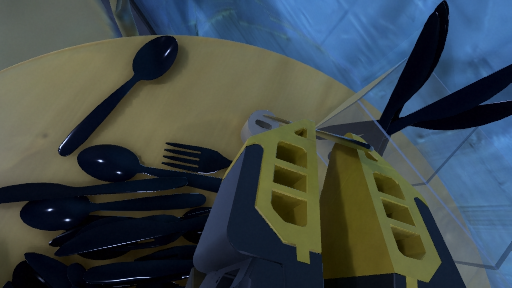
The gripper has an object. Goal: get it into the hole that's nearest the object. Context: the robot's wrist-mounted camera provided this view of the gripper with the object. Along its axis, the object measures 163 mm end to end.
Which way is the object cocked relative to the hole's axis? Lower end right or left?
Right

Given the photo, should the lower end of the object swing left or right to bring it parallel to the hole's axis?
Left

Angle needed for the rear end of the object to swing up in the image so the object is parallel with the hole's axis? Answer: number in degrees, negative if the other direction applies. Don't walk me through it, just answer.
+22

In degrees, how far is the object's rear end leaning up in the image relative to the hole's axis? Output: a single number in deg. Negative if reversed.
-22

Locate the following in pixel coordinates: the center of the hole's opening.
[263, 124]

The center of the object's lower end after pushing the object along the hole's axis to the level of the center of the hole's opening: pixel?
[262, 124]

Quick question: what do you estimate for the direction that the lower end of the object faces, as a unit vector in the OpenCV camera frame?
[-0.17, -0.15, 0.98]

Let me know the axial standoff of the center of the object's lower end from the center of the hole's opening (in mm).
18.6

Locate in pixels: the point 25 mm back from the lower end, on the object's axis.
[274, 119]

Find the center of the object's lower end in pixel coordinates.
[267, 117]
